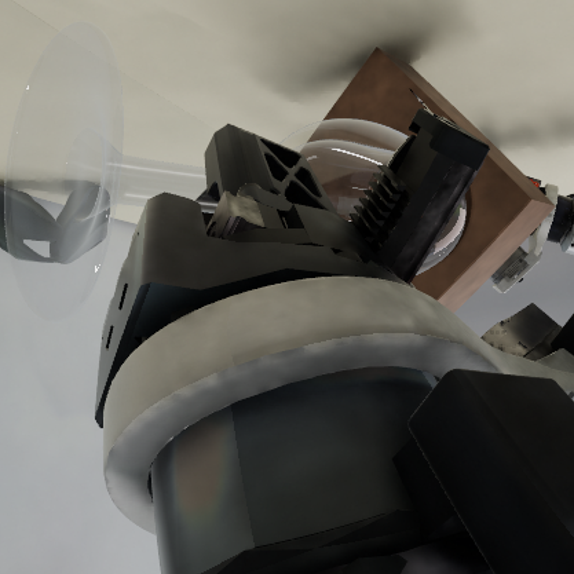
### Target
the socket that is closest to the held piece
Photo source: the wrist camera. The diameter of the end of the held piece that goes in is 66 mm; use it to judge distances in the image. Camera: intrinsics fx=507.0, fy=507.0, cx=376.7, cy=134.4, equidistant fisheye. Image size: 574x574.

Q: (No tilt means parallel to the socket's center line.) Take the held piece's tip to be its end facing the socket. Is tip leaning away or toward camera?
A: away

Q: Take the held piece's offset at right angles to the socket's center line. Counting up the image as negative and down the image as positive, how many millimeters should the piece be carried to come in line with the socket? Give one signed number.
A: -3.1 mm

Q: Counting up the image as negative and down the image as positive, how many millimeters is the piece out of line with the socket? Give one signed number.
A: +3.1 mm

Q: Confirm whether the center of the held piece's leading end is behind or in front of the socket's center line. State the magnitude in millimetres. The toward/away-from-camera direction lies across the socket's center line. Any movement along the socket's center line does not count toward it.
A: in front, 17.5 mm

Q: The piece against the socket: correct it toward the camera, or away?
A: away

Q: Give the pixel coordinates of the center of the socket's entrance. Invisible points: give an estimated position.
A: (415, 205)

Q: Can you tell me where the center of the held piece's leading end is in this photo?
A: (411, 210)

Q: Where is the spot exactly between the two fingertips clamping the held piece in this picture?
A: (226, 164)

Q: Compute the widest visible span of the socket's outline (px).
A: 124 px

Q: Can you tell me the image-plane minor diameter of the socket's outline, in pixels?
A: 103 px

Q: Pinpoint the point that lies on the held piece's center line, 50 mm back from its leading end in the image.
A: (353, 205)

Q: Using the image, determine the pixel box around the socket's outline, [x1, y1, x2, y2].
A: [367, 144, 471, 267]

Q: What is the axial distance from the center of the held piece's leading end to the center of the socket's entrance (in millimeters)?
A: 28.9 mm

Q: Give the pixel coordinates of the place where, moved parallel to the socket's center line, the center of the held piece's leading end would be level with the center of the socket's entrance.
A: (441, 215)

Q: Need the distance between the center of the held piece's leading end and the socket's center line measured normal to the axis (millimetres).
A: 17.8 mm
